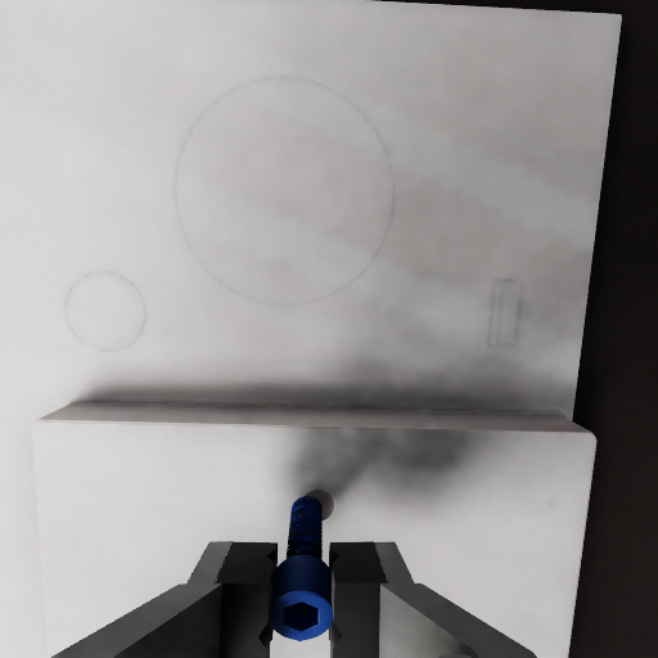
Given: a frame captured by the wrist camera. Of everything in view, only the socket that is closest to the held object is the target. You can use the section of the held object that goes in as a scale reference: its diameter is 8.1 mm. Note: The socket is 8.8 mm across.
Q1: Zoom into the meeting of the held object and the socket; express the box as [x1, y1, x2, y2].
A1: [220, 470, 400, 650]
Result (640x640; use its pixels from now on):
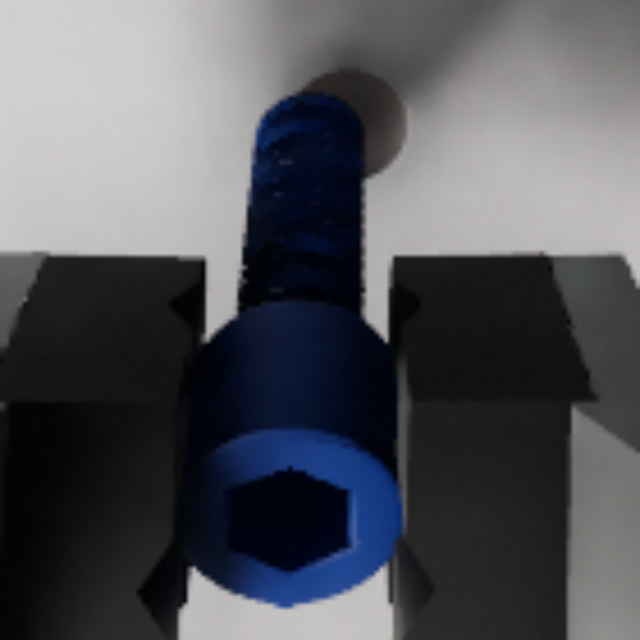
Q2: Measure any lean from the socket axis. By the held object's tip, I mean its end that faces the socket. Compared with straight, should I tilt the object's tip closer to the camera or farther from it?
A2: Farther from the camera.
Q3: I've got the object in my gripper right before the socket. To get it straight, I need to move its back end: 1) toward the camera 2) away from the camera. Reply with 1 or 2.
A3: 1
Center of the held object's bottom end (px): [309, 132]
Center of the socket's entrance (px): [347, 126]
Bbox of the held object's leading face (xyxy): [255, 86, 364, 177]
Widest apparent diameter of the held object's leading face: 109 px
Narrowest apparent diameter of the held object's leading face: 91 px
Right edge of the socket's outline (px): [406, 128]
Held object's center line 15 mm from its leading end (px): [300, 305]
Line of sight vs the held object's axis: 41.3°
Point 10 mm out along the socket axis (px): [346, 217]
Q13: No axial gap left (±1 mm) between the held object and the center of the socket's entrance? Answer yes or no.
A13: Yes
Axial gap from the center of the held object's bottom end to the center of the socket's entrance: 1.0 mm
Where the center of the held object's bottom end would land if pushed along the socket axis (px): [310, 124]
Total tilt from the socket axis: 7.4°
